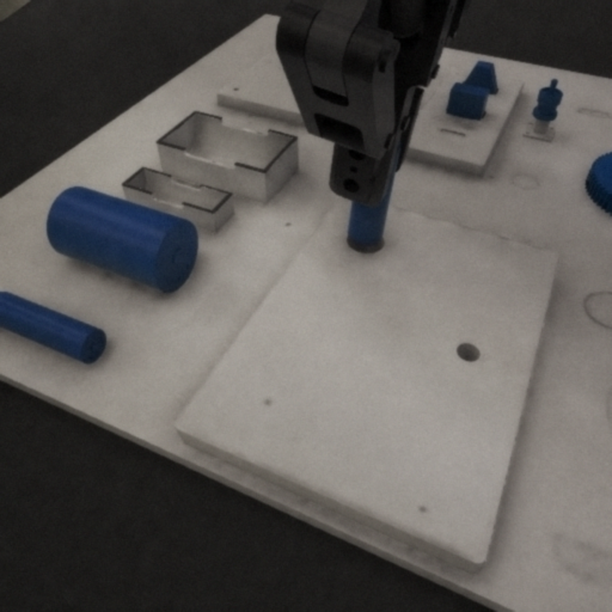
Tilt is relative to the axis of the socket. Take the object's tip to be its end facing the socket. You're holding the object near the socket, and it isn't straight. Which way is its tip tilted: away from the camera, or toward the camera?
away
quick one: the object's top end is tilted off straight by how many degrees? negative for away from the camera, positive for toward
+9.1°
